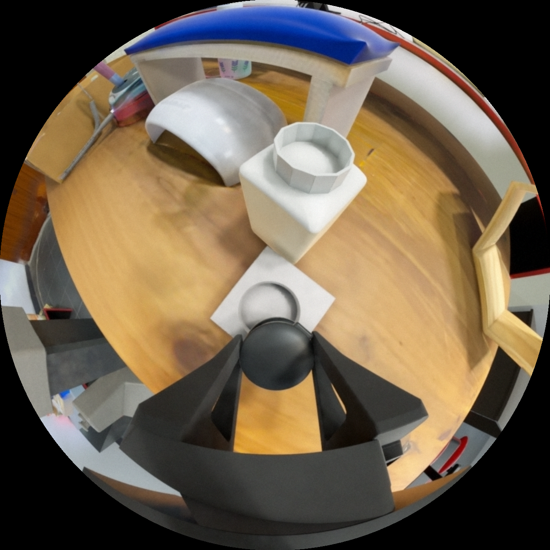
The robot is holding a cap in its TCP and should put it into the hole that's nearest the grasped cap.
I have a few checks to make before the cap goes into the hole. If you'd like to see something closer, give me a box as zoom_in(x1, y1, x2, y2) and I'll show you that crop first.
zoom_in(200, 280, 380, 460)
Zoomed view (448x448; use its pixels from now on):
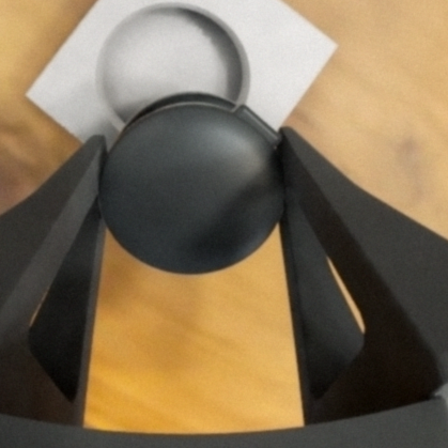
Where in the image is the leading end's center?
(191, 164)
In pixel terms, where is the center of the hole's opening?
(173, 78)
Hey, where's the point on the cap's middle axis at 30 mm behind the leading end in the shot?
(198, 193)
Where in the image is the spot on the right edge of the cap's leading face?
(267, 161)
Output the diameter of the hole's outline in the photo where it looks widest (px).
156 px
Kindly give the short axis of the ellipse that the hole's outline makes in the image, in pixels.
150 px
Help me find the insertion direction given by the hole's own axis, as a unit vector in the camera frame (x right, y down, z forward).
[-0.04, 0.13, 0.99]
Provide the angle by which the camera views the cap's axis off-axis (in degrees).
14°
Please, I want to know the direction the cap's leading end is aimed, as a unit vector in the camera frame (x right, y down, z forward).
[-0.04, 0.14, 0.99]
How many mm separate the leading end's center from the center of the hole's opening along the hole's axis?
Unclear from nearly end-on: roughly 1 to 16 mm. A look from the side would settle it.
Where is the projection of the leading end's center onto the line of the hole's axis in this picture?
(173, 78)
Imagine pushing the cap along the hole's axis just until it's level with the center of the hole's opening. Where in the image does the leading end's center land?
(191, 161)
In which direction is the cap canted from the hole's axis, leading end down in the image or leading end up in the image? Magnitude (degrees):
0°
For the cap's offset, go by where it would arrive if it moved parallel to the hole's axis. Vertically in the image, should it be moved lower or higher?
Higher
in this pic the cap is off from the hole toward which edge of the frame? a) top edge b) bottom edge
b
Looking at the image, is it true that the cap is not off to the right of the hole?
No
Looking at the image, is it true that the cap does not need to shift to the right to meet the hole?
Yes
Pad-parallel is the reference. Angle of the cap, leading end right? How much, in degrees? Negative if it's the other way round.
-2
